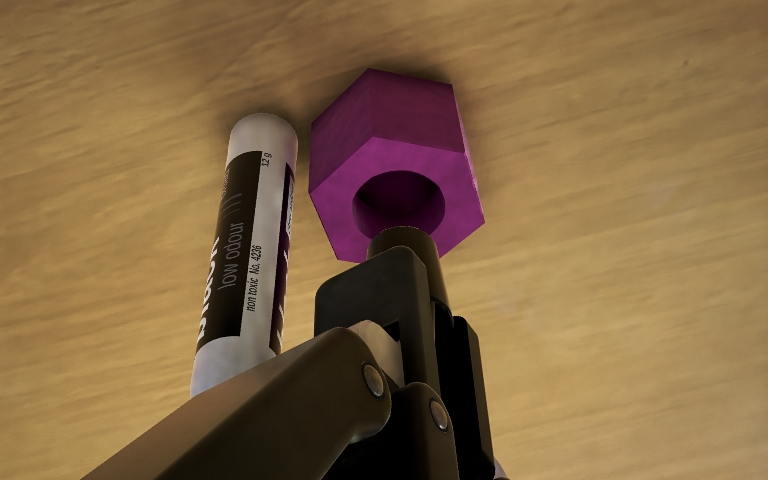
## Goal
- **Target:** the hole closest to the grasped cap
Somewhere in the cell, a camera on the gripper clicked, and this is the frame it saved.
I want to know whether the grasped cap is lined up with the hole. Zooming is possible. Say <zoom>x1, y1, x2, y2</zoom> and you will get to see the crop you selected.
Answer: <zoom>240, 30, 540, 330</zoom>
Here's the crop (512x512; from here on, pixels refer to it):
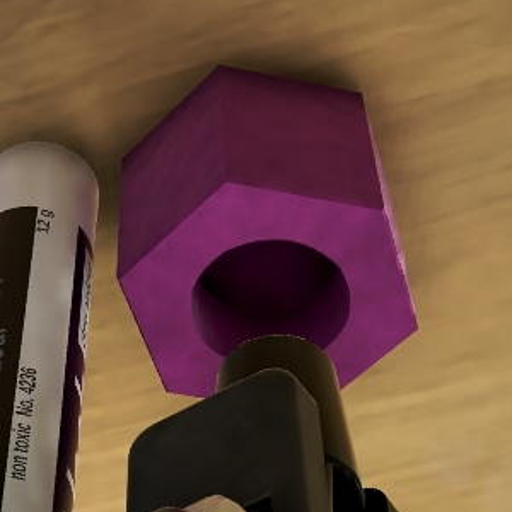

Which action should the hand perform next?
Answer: Move the grasped cap 8 mm away from the viewer. Then slide it straight in.

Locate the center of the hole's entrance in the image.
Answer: (270, 305)

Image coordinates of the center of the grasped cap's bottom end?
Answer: (276, 380)

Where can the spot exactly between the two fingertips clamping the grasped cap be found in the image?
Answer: (266, 475)

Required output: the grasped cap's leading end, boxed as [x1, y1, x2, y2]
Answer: [215, 332, 337, 425]

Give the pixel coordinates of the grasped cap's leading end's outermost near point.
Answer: (272, 332)

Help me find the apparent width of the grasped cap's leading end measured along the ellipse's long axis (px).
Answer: 121

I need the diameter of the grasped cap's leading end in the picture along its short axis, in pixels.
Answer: 92

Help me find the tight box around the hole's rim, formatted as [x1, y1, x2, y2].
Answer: [190, 240, 350, 367]

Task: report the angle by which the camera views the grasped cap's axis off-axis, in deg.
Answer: 40

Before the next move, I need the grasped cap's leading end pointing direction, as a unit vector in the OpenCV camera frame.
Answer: [-0.03, -0.64, 0.77]

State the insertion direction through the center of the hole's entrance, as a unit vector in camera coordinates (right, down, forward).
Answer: [-0.04, -0.63, 0.77]

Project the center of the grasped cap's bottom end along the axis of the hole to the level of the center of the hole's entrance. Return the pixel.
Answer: (266, 261)
